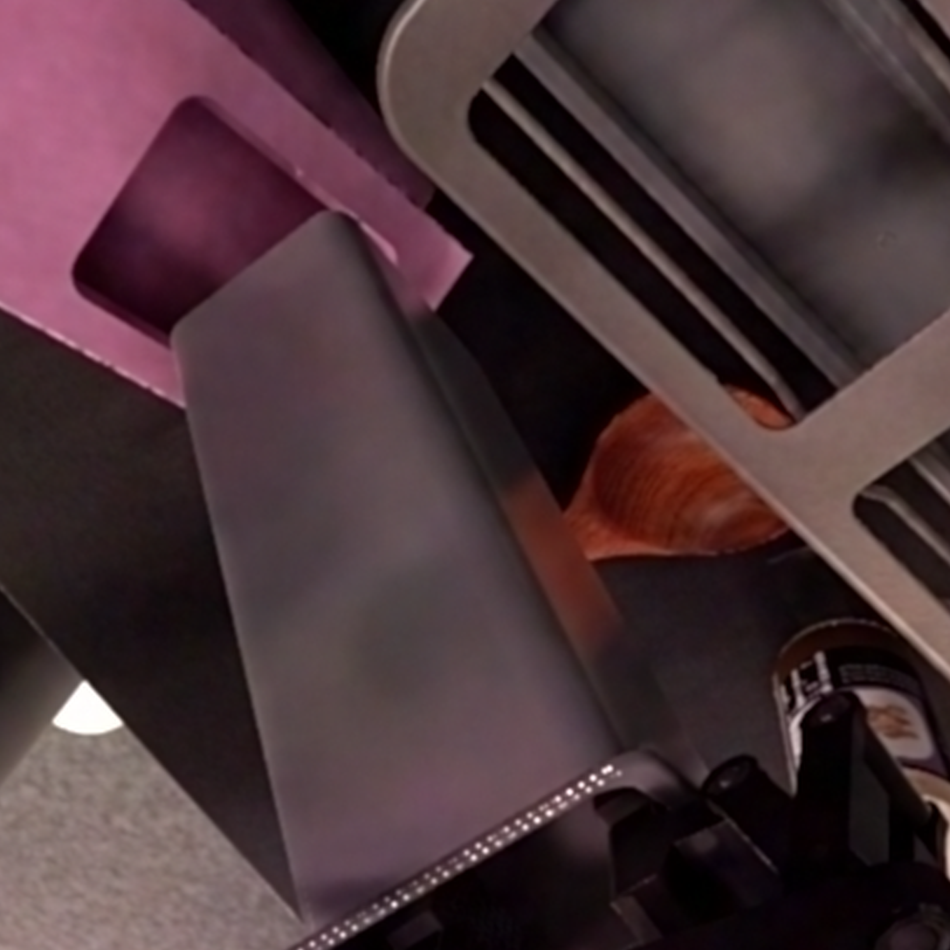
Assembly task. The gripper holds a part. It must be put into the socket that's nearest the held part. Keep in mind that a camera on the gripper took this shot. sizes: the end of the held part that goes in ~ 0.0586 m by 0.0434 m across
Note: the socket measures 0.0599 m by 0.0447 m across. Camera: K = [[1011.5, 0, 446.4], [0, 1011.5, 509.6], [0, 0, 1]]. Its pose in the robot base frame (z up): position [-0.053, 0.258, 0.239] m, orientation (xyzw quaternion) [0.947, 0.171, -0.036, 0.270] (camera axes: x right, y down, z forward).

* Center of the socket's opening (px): (248, 270)
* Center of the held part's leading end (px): (335, 355)
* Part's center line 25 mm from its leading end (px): (368, 436)
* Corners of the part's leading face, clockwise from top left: (156, 335), (337, 194), (487, 372), (334, 480)
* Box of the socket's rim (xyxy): [58, 80, 407, 423]
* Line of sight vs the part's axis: 40 deg
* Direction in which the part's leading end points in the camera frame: [-0.32, -0.71, 0.63]
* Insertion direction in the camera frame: [-0.52, -0.45, 0.73]
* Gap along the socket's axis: 17 mm
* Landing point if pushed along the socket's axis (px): (302, 330)
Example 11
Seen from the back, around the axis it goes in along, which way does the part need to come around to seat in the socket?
Counterclockwise
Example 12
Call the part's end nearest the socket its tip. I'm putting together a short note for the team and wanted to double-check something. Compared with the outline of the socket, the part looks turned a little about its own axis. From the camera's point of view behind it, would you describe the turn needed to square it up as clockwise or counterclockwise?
Counterclockwise
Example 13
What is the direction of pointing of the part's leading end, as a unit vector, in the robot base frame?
[-0.53, 0.14, -0.84]
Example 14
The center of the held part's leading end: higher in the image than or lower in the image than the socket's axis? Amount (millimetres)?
15 mm lower
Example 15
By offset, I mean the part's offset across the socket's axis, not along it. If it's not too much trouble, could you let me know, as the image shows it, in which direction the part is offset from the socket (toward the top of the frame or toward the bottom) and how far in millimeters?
Toward the bottom of the frame, 15 mm
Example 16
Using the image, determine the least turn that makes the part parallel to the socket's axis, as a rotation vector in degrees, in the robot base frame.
[-15, 7, 11]
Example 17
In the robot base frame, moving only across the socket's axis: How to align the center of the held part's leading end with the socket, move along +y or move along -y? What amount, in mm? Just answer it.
12 mm +y
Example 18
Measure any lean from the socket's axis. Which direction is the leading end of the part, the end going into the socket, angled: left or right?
right
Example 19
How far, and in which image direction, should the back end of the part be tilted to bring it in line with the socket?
11° to the right
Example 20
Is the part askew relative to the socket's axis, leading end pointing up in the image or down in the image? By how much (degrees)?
16 deg up
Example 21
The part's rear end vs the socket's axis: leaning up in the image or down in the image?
Down
